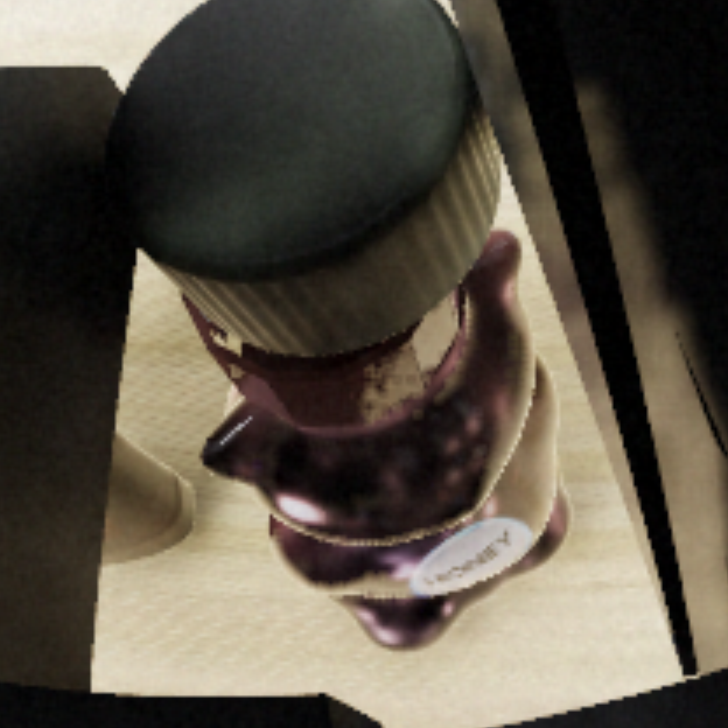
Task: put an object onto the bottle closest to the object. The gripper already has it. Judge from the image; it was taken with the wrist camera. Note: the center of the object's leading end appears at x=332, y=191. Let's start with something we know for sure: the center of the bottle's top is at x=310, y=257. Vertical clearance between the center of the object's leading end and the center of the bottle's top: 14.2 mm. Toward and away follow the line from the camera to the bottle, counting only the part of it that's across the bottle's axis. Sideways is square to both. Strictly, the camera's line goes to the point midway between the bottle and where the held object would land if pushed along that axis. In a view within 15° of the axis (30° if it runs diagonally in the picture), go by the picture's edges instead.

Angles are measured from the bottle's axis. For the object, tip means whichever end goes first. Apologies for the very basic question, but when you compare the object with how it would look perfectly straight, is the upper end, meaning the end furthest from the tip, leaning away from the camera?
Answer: No

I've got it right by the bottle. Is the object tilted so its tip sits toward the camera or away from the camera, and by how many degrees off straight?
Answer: Tip away from the camera, 3°

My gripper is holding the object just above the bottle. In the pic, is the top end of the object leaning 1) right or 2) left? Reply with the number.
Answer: 2

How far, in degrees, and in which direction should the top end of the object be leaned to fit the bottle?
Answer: 8° to the right
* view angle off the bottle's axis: 32°
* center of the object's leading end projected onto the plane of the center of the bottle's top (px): x=355, y=254
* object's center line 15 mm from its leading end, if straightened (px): x=302, y=110
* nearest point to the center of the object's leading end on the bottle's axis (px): x=282, y=196
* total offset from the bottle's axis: 5.6 mm
